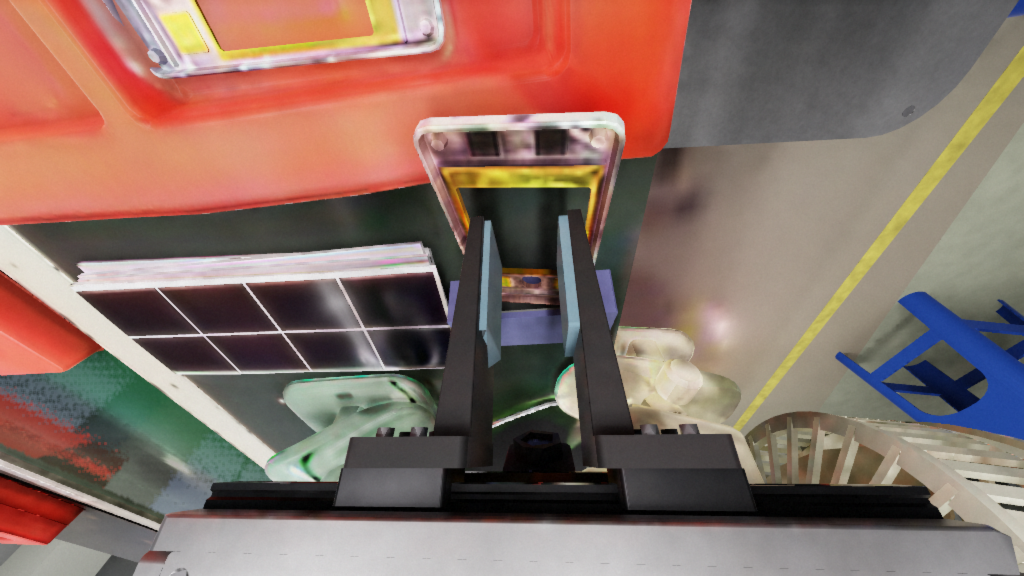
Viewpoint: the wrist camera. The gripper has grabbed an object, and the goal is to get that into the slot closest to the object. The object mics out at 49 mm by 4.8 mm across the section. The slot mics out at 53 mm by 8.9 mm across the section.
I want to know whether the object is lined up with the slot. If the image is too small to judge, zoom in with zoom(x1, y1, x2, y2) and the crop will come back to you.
zoom(420, 50, 710, 340)
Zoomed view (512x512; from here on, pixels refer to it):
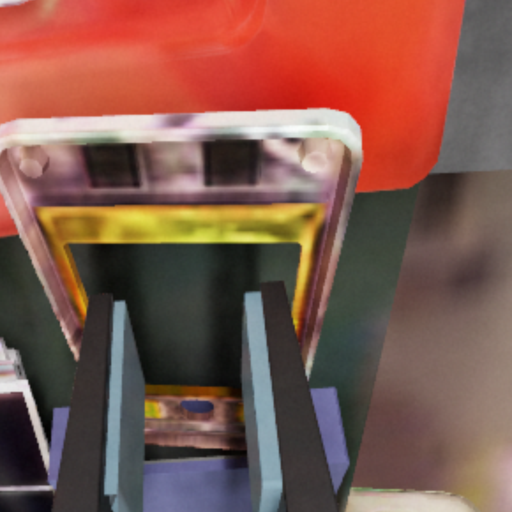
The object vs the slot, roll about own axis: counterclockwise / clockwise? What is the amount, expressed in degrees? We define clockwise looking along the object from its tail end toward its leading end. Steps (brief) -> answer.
Across its leading end, its midline runs from (119, 436) to (284, 444)
Matched to the slot, that would run from (118, 444) to (283, 435)
So it's rolled about 7° clockwise
=> clockwise, 7°
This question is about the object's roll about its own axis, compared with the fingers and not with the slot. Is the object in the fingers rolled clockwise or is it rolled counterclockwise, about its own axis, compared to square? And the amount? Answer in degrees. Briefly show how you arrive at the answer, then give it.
Across its leading end, its midline runs from (119, 436) to (284, 444)
Square in the fingers, that would run from (119, 444) to (284, 436)
So it's rolled about 6° clockwise
=> clockwise, 6°
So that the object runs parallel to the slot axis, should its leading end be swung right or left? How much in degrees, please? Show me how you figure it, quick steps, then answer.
Leading end at (200, 440)
50 mm back along its center line: (188, 334)
If it were straight, that would be at (182, 333)
The difference has a component of 5.7 px right
At about 5.09 px/mm, that's 5.7 / 5.09 = 1.1 mm
Its tail end leans asin(1.1 / 50) = 1° that way, so its leading end points left
=> right, 1°
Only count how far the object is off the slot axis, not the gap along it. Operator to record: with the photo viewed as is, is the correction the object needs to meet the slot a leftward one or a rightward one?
Leftward
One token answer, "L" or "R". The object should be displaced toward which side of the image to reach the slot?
L
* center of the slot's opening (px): (193, 443)
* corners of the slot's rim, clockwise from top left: (100, 435), (287, 422), (291, 451), (99, 463)
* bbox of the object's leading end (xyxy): [118, 429, 284, 452]
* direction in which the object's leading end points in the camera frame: [0.11, 0.45, 0.89]
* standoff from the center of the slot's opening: 1.4 mm
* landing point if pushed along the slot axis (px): (200, 442)
